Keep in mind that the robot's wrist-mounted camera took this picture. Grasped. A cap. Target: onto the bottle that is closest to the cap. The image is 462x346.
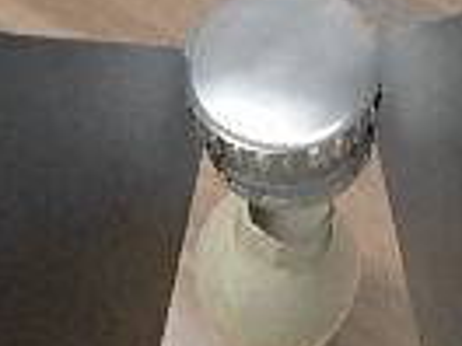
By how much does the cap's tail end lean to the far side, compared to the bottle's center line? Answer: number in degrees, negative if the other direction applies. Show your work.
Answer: If it were straight, the cap would be seen about 27° from end-on
It's seen about 25° from end-on
Its tail end leans 27 - 25 = 2° to the near side, so its leading end points to the far side
Answer: -2
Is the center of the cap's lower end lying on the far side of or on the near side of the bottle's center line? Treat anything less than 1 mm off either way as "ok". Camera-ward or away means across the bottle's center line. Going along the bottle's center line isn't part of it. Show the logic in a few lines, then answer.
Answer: Leading end at (291, 133), bottle at (287, 200)
Gap along the axis ≈ 54.4 mm
Pushed straight on, it lands at (279, 220)
Its miss has a component of 20.9 px to the near side
Scale that way ≈ 3.36 px/mm
Offset = 20.9 / 3.36 = 6.2 mm
Answer: near side
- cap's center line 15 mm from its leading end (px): (286, 98)
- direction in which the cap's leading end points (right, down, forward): [0.05, 0.50, 0.87]
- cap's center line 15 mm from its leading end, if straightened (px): (296, 95)
